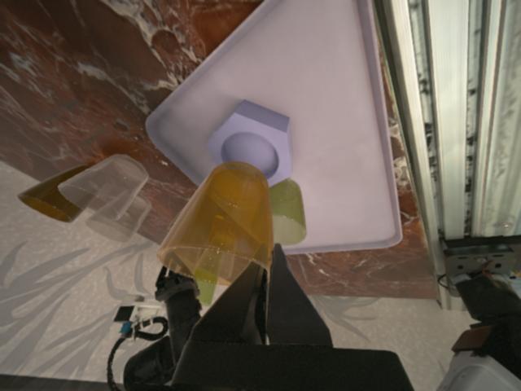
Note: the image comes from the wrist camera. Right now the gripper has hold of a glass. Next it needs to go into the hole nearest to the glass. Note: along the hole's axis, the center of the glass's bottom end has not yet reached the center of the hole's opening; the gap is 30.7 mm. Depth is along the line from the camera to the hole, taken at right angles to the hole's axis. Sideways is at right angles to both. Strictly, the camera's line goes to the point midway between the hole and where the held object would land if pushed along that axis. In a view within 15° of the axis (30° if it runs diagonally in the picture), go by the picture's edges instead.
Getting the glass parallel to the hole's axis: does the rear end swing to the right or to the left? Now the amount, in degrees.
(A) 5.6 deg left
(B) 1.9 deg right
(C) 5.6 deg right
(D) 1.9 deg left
A
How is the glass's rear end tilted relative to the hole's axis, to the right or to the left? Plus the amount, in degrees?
right, 5.6 deg
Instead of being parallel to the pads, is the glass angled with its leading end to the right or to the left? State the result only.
right
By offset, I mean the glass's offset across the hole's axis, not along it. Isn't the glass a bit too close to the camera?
No
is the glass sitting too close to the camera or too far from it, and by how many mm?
too far from the camera, 8.8 mm
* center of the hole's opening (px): (249, 160)
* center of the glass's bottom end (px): (240, 182)
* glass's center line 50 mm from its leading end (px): (229, 221)
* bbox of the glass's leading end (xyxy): [212, 160, 267, 200]
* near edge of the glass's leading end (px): (248, 162)
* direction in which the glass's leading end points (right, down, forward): [0.10, -0.75, 0.65]
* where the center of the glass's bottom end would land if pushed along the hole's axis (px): (247, 165)
